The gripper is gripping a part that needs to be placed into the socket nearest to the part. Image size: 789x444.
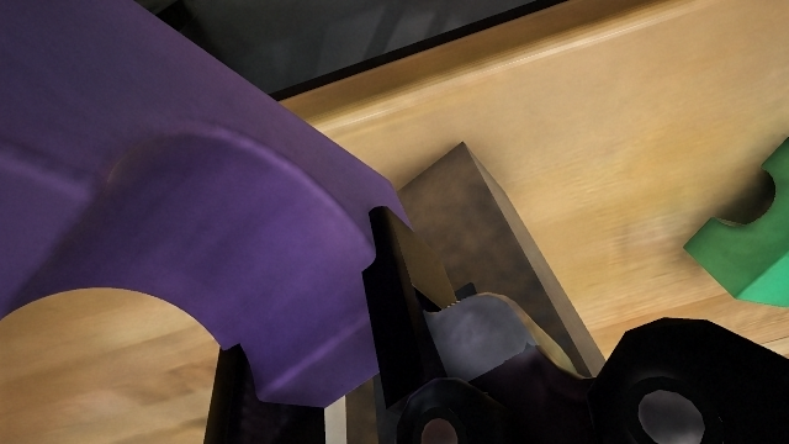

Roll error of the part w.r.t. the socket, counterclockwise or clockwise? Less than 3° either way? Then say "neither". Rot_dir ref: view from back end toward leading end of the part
neither
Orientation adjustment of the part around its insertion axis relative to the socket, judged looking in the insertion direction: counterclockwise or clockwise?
clockwise
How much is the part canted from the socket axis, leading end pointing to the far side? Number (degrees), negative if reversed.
11
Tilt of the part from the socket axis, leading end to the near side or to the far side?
Far side
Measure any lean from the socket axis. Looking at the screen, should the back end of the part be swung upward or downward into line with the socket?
upward
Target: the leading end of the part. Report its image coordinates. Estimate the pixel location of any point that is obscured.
[357, 290]
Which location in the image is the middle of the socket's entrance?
[431, 376]
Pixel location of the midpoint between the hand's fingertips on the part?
[332, 282]
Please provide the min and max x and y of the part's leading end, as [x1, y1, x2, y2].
[289, 180, 458, 416]
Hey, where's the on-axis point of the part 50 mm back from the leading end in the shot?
[110, 202]
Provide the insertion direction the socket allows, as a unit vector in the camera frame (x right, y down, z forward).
[0.64, 0.55, 0.54]
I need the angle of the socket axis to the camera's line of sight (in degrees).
42°
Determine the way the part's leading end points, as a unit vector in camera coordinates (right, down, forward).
[0.61, 0.36, 0.71]
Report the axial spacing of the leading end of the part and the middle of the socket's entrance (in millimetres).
33.7 mm
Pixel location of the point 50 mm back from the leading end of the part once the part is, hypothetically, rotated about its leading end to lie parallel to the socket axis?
[138, 143]
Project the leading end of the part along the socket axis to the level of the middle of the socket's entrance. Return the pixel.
[443, 349]
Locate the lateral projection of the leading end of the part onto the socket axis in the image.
[340, 321]
